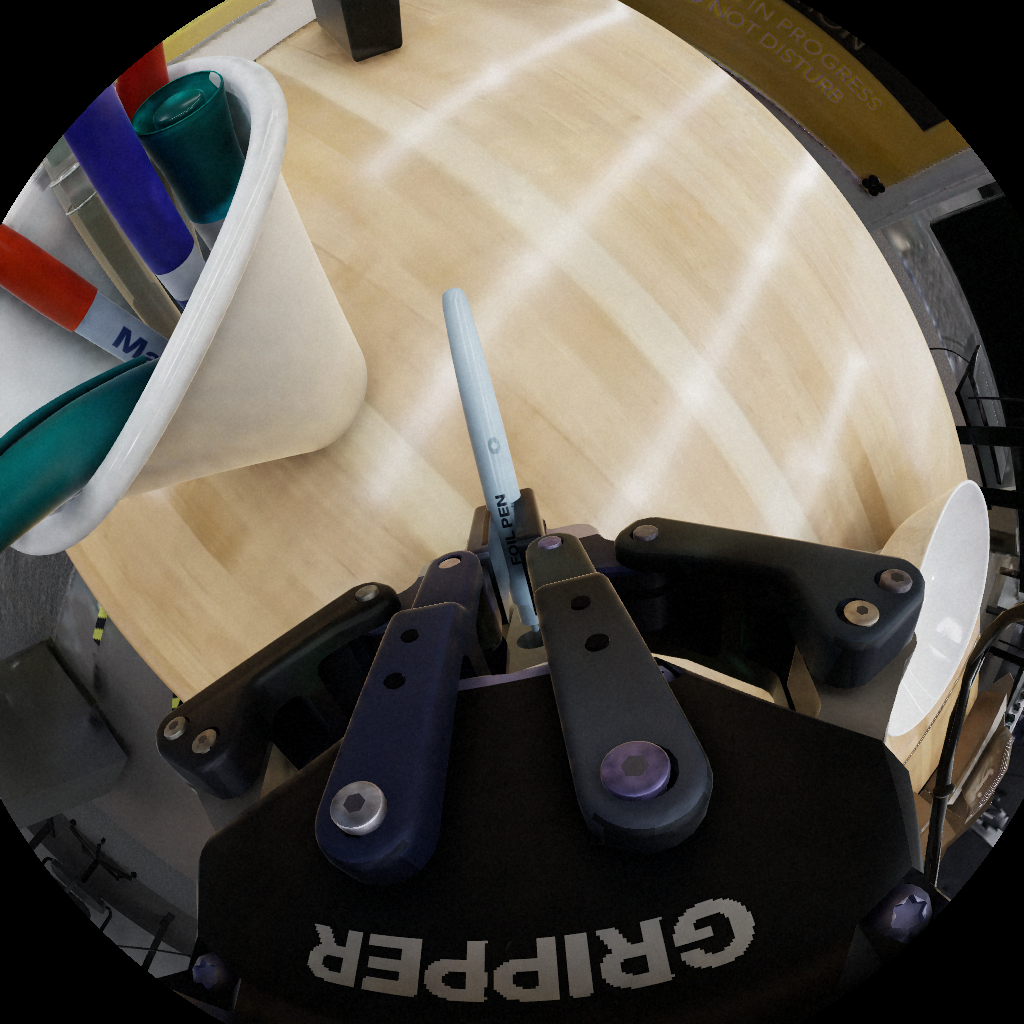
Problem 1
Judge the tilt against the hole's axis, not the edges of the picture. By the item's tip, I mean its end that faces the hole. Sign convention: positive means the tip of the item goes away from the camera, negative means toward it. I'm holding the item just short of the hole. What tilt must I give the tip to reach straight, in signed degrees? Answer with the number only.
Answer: -10
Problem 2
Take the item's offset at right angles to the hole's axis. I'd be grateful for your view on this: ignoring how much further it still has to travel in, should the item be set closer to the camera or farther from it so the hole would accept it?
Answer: farther
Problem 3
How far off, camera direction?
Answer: 3.6 mm too close to the camera.
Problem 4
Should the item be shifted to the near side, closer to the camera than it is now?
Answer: No
